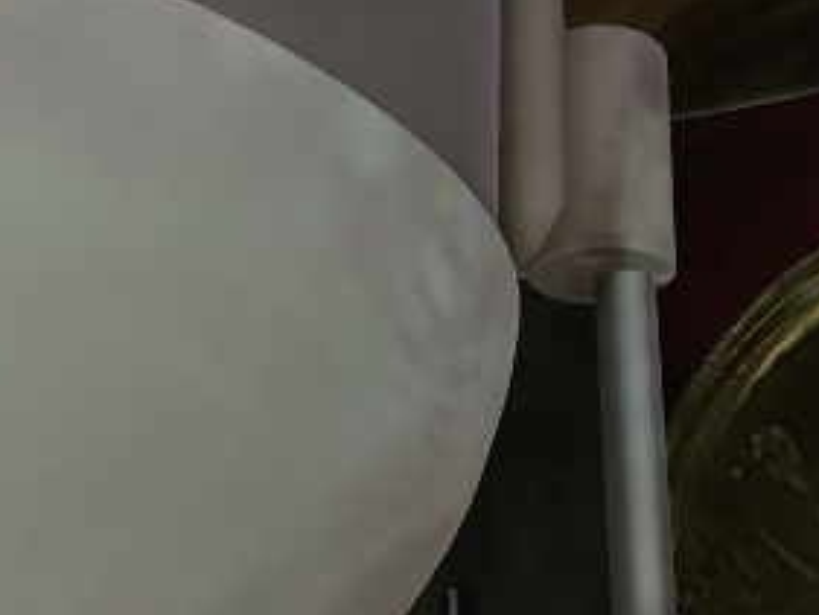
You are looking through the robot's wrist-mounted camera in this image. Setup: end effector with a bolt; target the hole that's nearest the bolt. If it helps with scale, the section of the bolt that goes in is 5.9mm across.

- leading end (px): (624, 274)
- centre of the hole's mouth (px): (601, 278)
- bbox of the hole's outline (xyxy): [569, 265, 633, 290]
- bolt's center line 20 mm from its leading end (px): (635, 476)
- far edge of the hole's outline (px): (602, 290)
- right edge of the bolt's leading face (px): (654, 273)
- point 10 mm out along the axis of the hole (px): (604, 372)
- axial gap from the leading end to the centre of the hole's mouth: 0.9 mm
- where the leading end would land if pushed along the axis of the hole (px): (623, 266)
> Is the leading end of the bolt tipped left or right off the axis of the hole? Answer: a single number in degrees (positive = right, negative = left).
-1
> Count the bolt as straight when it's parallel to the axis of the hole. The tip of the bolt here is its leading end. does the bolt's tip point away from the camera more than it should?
no
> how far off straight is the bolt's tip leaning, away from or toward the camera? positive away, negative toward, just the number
-4°
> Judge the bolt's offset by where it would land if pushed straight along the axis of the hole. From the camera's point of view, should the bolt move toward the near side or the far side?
Toward the far side.
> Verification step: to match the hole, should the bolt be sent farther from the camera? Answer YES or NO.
YES
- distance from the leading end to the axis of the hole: 3.7 mm
